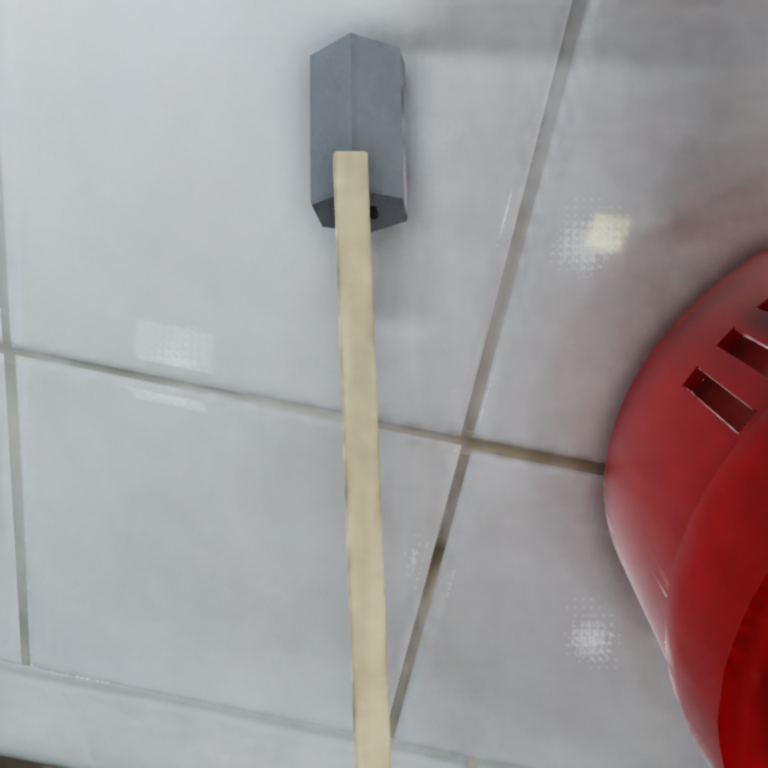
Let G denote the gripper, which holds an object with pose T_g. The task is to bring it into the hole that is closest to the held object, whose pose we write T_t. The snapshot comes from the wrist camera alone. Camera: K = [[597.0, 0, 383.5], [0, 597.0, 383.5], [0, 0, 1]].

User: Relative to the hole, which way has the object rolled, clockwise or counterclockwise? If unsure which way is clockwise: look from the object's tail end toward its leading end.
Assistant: clockwise
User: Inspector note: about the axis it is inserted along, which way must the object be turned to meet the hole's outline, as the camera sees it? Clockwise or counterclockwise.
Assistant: counterclockwise
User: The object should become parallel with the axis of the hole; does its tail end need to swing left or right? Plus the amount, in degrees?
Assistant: left, 1°
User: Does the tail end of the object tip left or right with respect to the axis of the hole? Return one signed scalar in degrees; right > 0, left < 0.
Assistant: 1
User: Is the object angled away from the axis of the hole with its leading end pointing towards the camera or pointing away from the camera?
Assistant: towards
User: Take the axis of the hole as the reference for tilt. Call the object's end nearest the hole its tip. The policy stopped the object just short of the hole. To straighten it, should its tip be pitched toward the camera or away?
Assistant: Its tip should be pitched away from the camera.
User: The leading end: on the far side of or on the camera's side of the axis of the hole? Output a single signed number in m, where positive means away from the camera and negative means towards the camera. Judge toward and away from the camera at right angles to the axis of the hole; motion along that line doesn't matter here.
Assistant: -0.0196
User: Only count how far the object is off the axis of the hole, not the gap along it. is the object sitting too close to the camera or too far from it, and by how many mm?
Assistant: too close to the camera, 19.6 mm
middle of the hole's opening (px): (360,213)
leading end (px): (350,156)
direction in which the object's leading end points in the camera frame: [-0.04, -1.00, 0.00]
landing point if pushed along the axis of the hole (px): (349,148)
